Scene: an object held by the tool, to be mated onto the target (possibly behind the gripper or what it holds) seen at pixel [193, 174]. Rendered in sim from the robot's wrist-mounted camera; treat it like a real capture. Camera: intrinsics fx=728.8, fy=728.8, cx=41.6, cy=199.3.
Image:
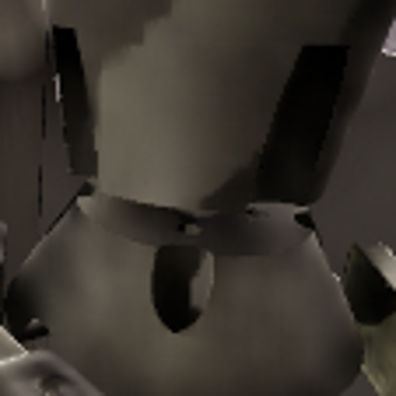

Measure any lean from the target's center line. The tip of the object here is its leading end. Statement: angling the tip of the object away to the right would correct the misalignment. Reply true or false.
false

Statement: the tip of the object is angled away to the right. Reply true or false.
true

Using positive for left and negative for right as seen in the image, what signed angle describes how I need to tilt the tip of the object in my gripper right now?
2°

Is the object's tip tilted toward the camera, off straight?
Yes.

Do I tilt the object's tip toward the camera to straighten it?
No.

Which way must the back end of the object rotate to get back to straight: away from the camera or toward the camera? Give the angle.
Toward the camera, 5°
